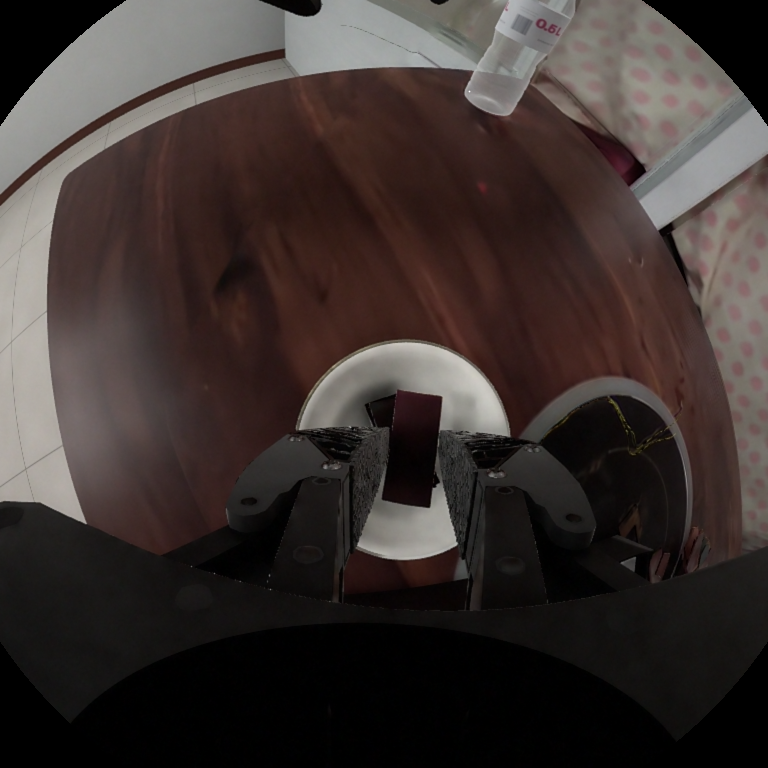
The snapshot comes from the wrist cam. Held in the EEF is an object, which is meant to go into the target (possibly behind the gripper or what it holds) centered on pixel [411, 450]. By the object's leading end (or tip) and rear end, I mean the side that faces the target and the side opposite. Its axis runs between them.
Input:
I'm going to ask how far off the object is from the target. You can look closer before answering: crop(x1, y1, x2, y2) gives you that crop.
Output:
crop(220, 280, 620, 680)
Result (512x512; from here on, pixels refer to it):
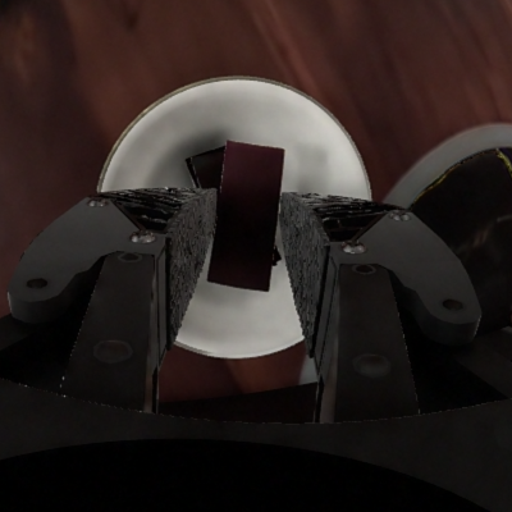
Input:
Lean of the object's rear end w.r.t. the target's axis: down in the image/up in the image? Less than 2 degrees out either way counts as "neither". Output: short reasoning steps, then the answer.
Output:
Leading end at (247, 215)
10 mm back along its center line: (247, 213)
If it were straight, that would be at (255, 216)
The difference has a component of 2.8 px up in the image
At about 3.01 px/mm, that's 2.8 / 3.01 = 0.9 mm
Its rear end leans asin(0.9 / 10) = 5° that way, so its leading end points down in the image
Final answer: up
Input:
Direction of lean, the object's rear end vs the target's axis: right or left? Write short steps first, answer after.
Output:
Leading end at (247, 215)
10 mm back along its center line: (247, 213)
If it were straight, that would be at (255, 216)
The difference has a component of 6.9 px left
At about 2.93 px/mm, that's 6.9 / 2.93 = 2.4 mm
Its rear end leans asin(2.4 / 10) = 14° that way, so its leading end points right
Final answer: left
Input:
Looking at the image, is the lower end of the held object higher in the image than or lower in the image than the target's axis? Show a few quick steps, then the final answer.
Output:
Leading end at (247, 215), target at (244, 217)
Gap along the axis ≈ 8.0 mm
Pushed straight in, it lands at (242, 215)
Its miss has a component of 2.7 px up in the image
Scale that way ≈ 2.66 px/mm
Offset = 2.7 / 2.66 = 1.0 mm
Final answer: higher
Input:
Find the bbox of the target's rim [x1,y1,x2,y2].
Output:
[107, 88, 362, 347]
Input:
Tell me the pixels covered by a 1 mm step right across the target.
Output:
2.6
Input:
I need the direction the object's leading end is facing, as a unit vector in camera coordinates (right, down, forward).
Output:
[0.08, 0.26, 0.96]
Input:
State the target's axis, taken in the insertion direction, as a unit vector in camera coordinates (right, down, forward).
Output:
[-0.16, 0.17, 0.97]
